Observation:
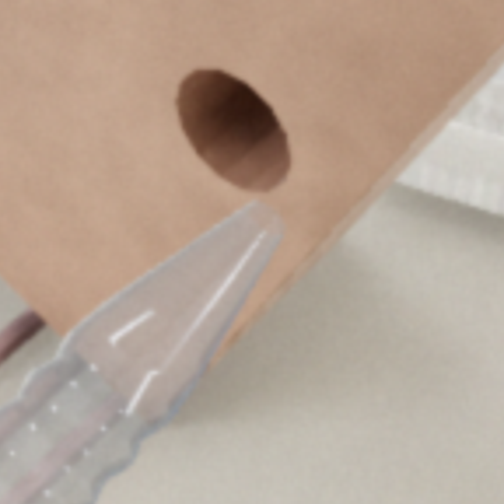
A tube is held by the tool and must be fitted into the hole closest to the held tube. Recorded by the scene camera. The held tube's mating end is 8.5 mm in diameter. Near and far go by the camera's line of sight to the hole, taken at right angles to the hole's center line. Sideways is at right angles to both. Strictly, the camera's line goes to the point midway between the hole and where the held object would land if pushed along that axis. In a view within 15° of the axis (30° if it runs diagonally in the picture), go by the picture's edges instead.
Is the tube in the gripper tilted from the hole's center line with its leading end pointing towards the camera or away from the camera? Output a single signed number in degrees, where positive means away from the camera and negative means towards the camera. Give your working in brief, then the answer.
If it were straight, the tube would be seen about 55° from end-on
It's seen about 59° from end-on
Its tail end leans 59 - 55 = 4° away from the camera, so its leading end points towards the camera
Answer: -4
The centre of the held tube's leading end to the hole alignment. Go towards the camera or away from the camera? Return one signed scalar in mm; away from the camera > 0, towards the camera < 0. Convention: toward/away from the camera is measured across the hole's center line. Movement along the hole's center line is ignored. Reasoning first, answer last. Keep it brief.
Leading end at [266, 218], hole at [232, 131]
Gap along the axis ≈ 4.8 mm
Pushed straight in, it lands at [302, 184]
Its miss has a component of 17.3 px towards the camera
Scale that way ≈ 7.43 px/mm
Offset = 17.3 / 7.43 = 2.3 mm
Answer: 2.3
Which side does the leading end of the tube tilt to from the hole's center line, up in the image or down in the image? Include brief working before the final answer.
Leading end at [266, 218]
20 mm back along its center line: [98, 398]
If it were straight, that would be at [93, 380]
The difference has a component of 17.8 px down in the image
At about 14.4 px/mm, that's 17.8 / 14.4 = 1.2 mm
Its tail end leans asin(1.2 / 20) = 3° that way, so its leading end points up in the image
Answer: Up
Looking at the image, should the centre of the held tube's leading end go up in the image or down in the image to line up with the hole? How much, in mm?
Up, 7.0 mm
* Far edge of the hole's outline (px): [202, 160]
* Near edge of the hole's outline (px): [265, 100]
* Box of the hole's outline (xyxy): [176, 69, 290, 192]
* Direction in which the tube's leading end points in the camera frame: [0.58, -0.62, 0.53]
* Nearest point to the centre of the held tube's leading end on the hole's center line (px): [195, 163]
